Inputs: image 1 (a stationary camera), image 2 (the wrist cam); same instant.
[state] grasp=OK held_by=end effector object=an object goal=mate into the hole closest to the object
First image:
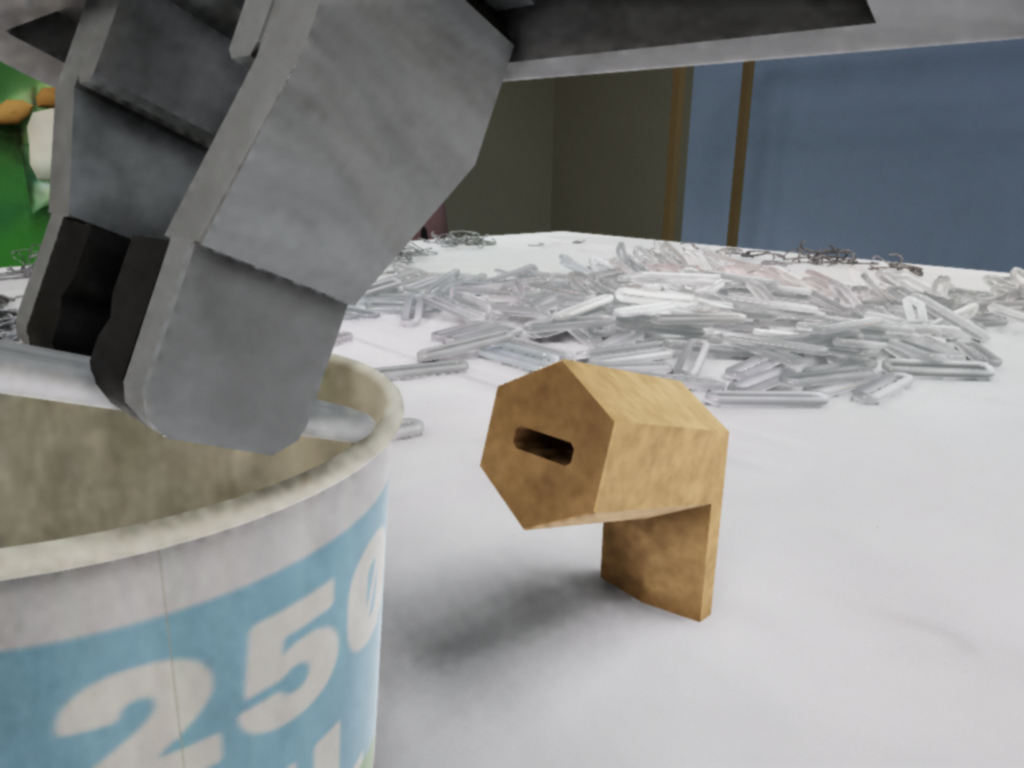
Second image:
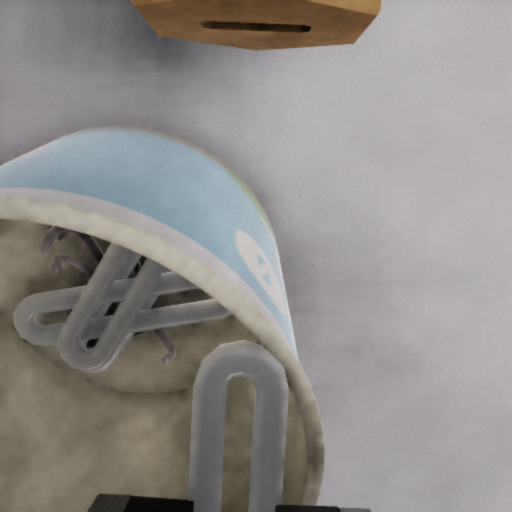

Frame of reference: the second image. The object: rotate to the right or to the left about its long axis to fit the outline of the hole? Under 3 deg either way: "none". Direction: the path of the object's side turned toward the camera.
none
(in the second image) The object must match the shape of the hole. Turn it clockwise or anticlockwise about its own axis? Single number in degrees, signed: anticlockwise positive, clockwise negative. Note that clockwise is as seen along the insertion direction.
-1
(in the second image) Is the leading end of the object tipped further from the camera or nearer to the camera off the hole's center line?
Further
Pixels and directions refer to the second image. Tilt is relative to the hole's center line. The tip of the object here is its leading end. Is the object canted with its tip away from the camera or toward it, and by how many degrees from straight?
Tip away from the camera, 5°
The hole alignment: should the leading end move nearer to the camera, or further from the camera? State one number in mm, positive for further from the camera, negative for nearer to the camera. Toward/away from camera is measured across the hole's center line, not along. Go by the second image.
2
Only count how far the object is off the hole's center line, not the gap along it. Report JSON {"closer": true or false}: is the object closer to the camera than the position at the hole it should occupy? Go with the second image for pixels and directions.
{"closer": true}
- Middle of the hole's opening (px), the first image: [542, 445]
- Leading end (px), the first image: [364, 425]
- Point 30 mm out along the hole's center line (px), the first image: [431, 440]
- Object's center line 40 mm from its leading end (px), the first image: [78, 377]
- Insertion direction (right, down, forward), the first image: [0.64, 0.09, 0.76]
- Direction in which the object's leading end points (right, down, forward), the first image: [0.64, 0.17, 0.75]
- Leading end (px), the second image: [243, 341]
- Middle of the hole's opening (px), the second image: [256, 27]
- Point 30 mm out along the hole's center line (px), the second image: [247, 243]
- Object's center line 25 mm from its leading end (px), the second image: [234, 502]
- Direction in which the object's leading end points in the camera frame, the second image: [0.06, -0.99, -0.10]
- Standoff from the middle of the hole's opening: 44 mm
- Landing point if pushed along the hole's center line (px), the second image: [255, 23]
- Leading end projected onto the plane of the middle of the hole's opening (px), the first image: [544, 435]
